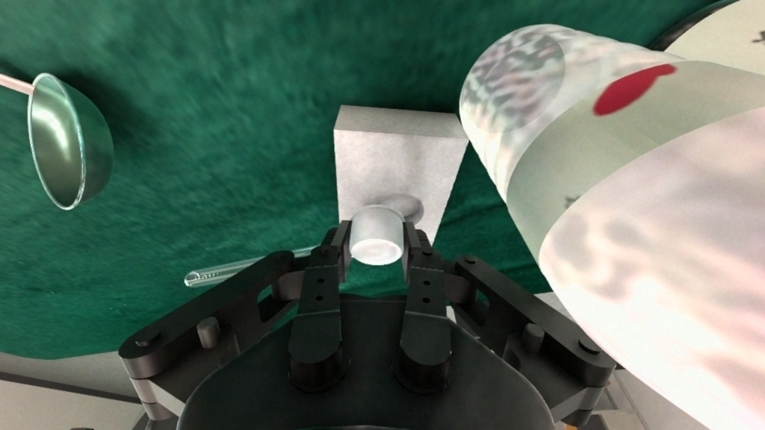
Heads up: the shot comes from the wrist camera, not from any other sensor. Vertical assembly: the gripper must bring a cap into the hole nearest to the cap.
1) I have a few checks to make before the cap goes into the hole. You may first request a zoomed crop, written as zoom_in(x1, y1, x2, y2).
zoom_in(300, 130, 450, 280)
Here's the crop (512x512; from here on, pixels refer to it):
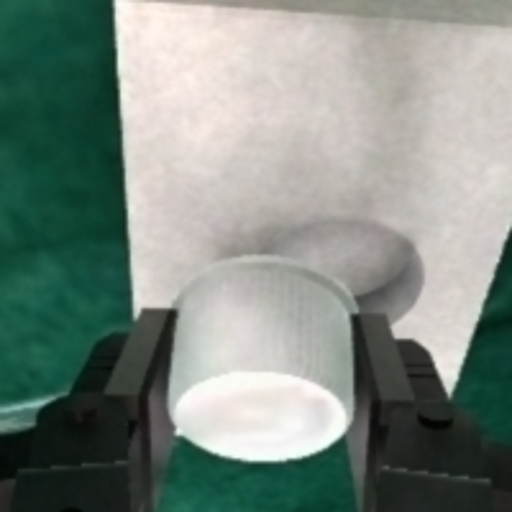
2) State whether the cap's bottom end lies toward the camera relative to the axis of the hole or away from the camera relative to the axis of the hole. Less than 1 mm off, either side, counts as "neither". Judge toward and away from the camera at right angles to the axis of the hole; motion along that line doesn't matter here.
Toward
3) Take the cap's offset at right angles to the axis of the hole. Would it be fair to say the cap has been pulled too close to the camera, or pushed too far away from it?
pulled
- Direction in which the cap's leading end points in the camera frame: [0.02, -0.77, 0.64]
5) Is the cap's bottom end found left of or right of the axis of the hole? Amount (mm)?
Left, 14.2 mm
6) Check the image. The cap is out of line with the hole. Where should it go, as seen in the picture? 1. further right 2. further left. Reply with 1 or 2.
1
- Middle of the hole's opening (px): (336, 283)
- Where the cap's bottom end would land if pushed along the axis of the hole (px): (265, 258)
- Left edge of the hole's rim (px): (249, 285)
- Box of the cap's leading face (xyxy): [170, 254, 357, 369]
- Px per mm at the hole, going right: 4.9
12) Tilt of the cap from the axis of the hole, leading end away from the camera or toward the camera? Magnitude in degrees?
Toward, 6 deg
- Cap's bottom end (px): (264, 317)
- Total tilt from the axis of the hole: 6 deg
